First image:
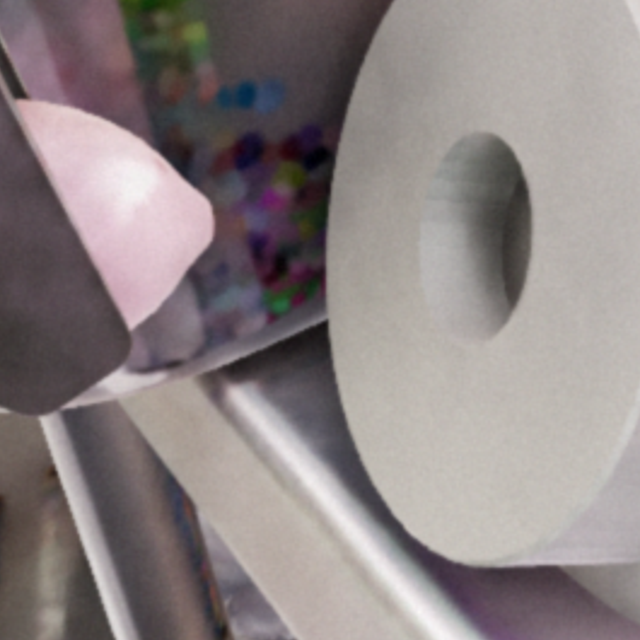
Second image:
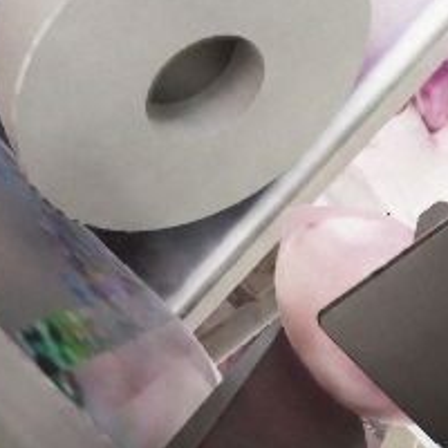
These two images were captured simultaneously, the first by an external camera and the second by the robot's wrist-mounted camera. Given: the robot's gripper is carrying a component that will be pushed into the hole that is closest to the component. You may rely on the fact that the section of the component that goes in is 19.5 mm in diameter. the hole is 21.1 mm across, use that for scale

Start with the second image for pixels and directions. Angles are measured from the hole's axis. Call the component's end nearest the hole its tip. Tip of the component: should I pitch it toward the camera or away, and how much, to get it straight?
Away, 8°
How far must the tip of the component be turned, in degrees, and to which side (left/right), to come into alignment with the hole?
2 degrees, right
